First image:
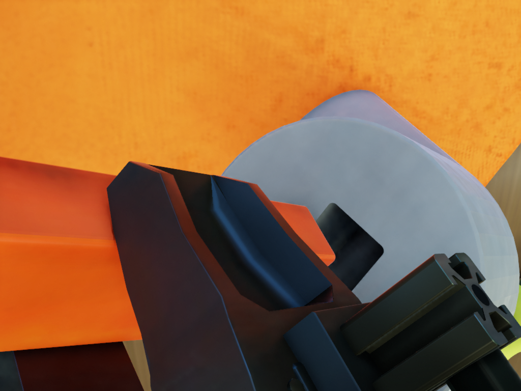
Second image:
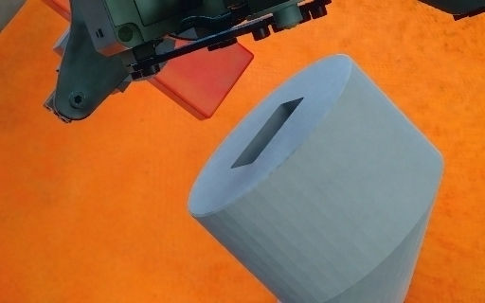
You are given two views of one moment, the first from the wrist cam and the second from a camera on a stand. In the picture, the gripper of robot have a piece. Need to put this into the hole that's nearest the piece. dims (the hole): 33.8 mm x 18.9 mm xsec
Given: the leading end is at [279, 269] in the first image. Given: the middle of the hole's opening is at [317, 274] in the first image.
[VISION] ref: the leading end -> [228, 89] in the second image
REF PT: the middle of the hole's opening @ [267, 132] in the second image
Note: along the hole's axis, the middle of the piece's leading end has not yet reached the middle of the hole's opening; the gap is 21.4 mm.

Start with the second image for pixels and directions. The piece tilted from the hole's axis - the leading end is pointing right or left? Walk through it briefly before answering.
Leading end at [228, 89]
10 mm back along its center line: [207, 72]
If it were straight, that would be at [209, 70]
The difference has a component of 3.8 px left
At about 2.76 px/mm, that's 3.8 / 2.76 = 1.4 mm
Its tail end leans asin(1.4 / 10) = 8° that way, so its leading end points right
=> Right
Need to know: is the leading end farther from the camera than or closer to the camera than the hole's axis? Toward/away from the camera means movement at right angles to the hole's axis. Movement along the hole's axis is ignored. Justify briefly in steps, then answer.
The second image: leading end at [228, 89], hole at [267, 132]
The first image: leading end at [279, 269], hole at [317, 274]
Let g be the gap along the axis, d the offset away from the second image's camera, and s the offset to the right in the second image
s ≈ 1.3 mm
In the second image it looks 21.0 mm out along the axis: 0.96 g + 0.26 d = 21.0
In the first image it looks -1.8 mm across the axis (down is positive): -0.95 d - 0.3 s = -1.8
Solving: g = 21.5 mm, d = 1.5 mm
=> Farther
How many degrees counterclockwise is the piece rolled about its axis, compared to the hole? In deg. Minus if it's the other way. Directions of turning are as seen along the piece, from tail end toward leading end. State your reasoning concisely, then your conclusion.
Across its leading end, its midline runs from [205, 121] to [251, 57]
Matched to the hole, that would run from [207, 120] to [249, 59]
So it's rolled about 13° clockwise
=> -13
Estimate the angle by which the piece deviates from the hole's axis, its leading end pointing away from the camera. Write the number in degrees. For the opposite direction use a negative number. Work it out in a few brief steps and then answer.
Leading end at [228, 89]
10 mm back along its center line: [207, 72]
If it were straight, that would be at [209, 70]
The difference has a component of 0.6 px farther from the camera
At about 0.57 px/mm, that's 0.6 / 0.57 = 1.1 mm
Its tail end leans asin(1.1 / 10) = 6° that way, so its leading end points closer to the camera
=> -6
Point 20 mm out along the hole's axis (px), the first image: [279, 277]
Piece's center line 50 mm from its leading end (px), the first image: [91, 264]
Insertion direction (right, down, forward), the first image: [0.51, 0.08, 0.86]
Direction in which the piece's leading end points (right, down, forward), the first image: [0.64, 0.11, 0.76]
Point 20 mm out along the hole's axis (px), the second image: [229, 95]
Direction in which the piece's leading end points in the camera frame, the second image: [0.79, 0.60, 0.16]
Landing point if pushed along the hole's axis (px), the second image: [268, 129]
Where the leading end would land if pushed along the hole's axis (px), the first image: [319, 267]
